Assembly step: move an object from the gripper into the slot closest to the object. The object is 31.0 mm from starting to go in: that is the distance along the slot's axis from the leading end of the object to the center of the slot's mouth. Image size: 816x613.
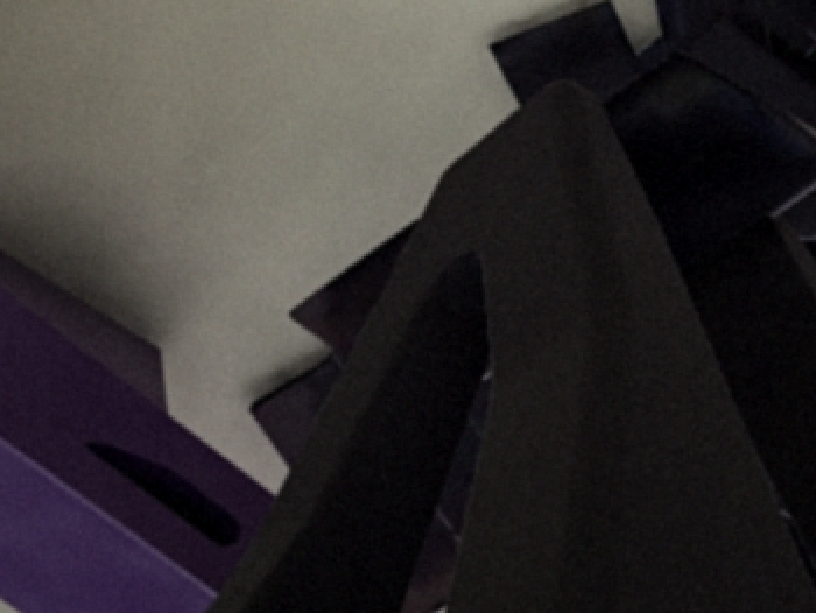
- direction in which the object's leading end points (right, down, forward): [-0.70, 0.44, 0.56]
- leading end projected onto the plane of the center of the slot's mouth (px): (147, 501)

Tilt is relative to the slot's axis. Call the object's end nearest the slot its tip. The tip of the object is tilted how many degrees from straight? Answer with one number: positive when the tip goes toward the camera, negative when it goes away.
-3°

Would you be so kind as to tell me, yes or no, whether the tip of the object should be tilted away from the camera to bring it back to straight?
No

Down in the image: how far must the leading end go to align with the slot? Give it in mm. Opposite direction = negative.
-0.3
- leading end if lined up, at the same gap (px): (376, 348)
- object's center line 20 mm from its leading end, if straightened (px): (520, 259)

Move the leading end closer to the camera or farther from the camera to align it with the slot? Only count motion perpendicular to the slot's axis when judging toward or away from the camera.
farther

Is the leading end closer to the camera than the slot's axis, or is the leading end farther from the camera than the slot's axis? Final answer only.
closer
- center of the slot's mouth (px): (165, 485)
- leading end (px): (359, 364)

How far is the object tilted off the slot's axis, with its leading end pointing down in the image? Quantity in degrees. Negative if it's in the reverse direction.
-2
